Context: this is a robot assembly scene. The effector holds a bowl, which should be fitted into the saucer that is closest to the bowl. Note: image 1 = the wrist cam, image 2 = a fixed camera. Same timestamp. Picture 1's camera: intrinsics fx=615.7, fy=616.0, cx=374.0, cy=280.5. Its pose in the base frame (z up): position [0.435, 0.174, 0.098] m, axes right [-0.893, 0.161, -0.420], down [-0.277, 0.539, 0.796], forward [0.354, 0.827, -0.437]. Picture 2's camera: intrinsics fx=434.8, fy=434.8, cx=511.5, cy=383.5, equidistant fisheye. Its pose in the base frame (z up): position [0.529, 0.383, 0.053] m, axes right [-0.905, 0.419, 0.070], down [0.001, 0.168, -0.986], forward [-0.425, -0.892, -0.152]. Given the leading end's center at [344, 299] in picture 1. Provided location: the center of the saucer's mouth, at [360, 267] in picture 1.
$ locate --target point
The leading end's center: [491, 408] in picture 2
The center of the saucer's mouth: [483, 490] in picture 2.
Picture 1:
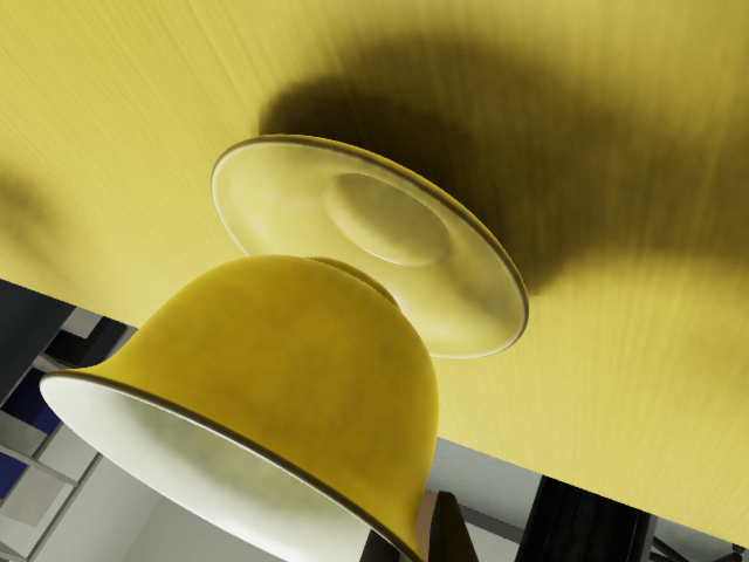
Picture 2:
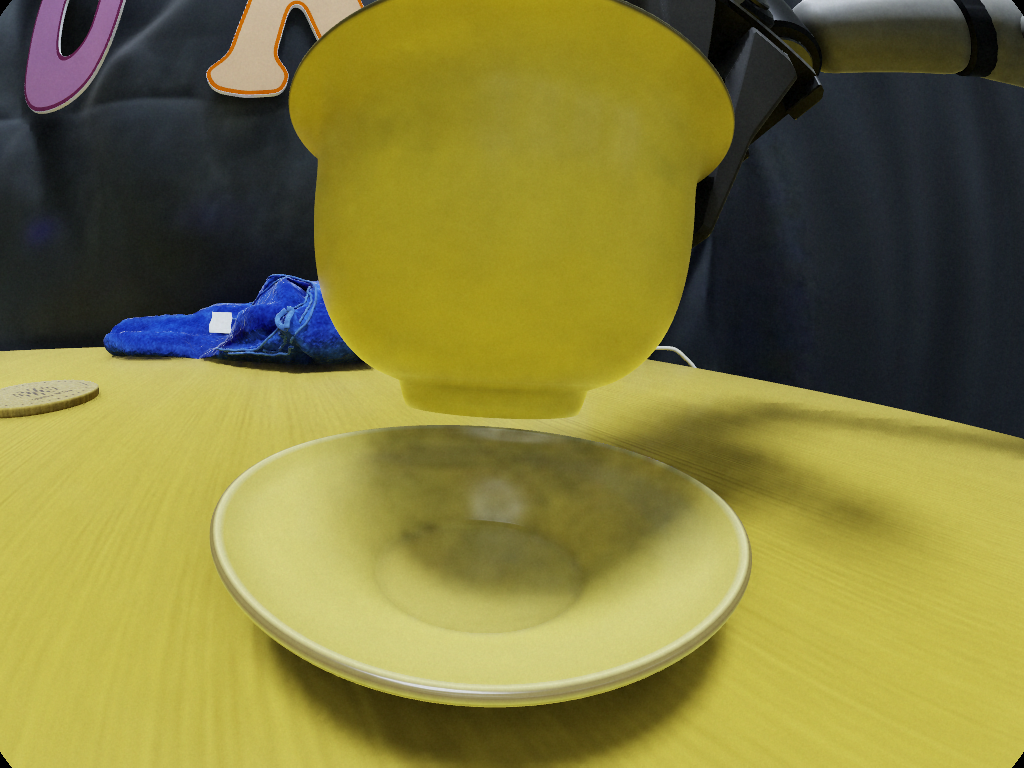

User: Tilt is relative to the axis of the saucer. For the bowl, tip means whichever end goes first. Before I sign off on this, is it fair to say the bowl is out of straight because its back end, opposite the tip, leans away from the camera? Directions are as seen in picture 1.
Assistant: No

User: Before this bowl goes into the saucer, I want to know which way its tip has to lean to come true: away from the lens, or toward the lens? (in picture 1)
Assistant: Toward the lens

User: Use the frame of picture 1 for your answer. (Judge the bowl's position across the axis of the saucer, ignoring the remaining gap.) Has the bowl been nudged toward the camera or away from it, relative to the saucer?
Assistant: Toward it

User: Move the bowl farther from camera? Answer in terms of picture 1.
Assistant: Yes
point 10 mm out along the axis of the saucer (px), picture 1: [344, 296]
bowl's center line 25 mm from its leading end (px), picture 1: [300, 379]
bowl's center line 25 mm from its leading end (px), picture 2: [500, 279]
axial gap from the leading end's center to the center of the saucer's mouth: 13.9 mm
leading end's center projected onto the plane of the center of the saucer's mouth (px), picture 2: [487, 476]
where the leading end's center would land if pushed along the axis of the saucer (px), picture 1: [366, 257]
